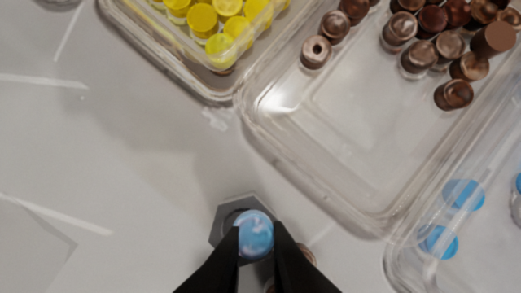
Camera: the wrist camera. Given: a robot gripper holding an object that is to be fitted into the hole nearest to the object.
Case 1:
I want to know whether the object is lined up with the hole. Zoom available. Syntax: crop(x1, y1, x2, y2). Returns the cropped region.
crop(200, 170, 310, 280)
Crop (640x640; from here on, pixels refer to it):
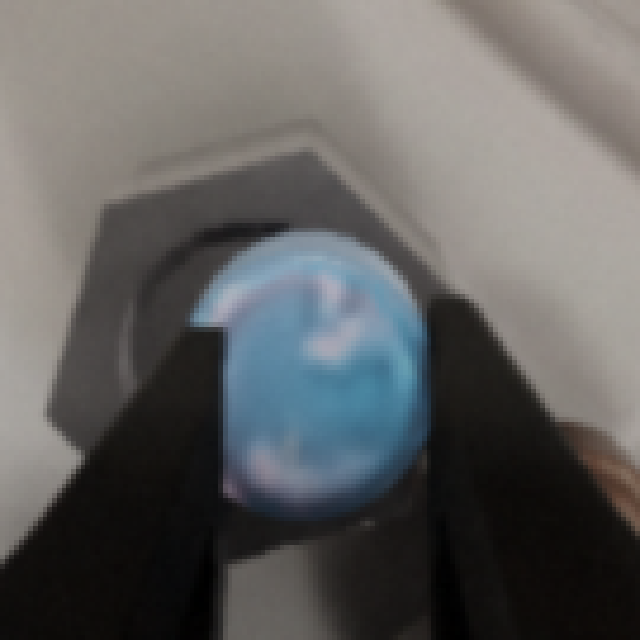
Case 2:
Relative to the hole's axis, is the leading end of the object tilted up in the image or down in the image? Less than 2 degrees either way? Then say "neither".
neither
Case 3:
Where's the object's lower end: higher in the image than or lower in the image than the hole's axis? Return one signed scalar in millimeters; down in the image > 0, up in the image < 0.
-2.1
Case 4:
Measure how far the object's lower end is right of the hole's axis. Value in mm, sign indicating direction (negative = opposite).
4.6
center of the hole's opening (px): (254, 358)
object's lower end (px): (308, 347)
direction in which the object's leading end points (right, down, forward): [-0.01, 0.10, 1.00]
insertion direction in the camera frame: [-0.02, 0.09, 1.00]
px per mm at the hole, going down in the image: 12.0
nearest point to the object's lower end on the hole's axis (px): (251, 374)
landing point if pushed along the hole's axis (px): (308, 333)
